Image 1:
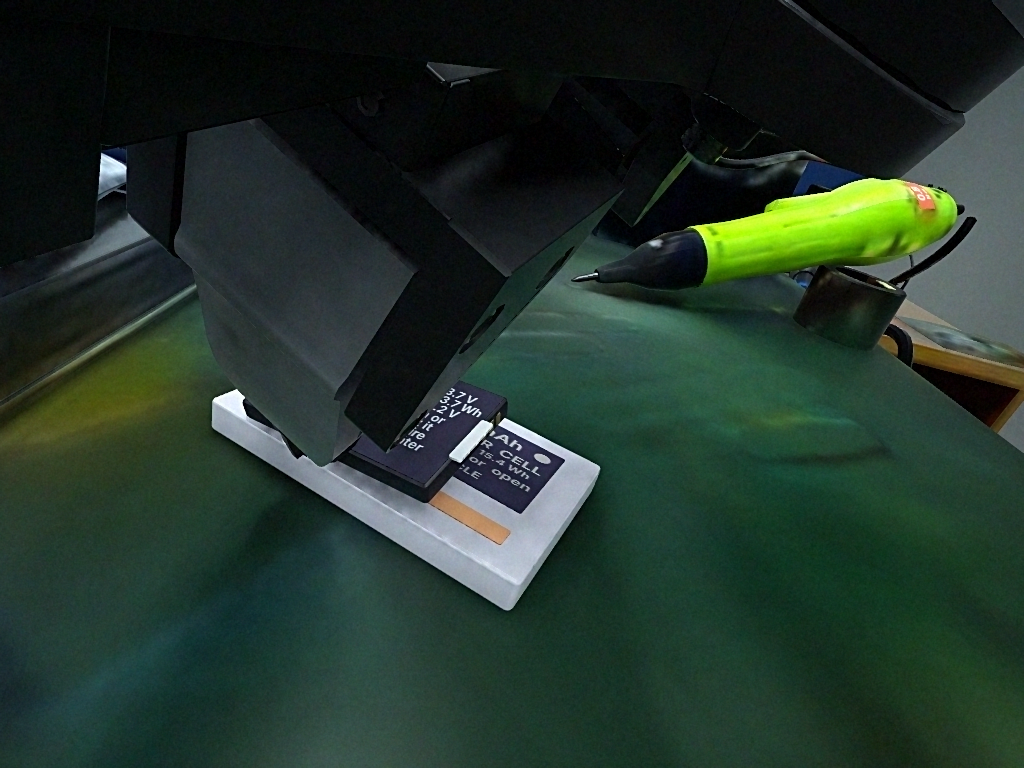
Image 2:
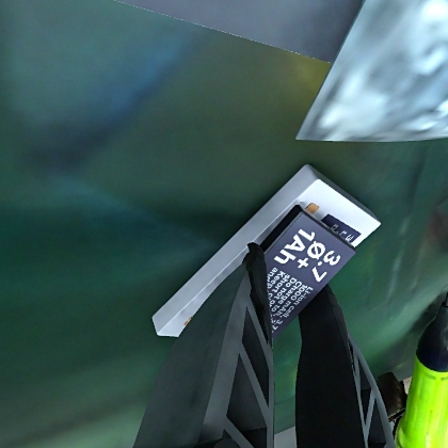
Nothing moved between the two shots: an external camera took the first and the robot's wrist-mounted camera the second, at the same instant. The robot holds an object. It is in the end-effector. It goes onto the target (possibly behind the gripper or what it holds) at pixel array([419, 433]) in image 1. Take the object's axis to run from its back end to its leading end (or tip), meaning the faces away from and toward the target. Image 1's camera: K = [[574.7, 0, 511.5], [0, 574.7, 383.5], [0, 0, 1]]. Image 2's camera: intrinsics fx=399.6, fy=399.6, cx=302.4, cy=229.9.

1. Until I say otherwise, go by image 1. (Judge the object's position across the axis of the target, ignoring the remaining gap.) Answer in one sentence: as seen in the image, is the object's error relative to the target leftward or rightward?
Its error is leftward.
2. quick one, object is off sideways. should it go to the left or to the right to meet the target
to the right
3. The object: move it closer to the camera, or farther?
Farther
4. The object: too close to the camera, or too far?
Too close
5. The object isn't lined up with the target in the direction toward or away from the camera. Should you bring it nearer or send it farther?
Farther
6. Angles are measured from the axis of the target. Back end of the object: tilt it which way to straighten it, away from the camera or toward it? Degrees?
Away from the camera, 9°
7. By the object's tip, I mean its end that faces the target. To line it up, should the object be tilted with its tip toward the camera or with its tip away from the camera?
Tilt it 9° with its tip toward the camera.
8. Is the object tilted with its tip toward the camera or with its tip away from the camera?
It's tilted 9° with its tip away from the camera.
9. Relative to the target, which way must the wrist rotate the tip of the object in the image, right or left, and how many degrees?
Left, 14 degrees
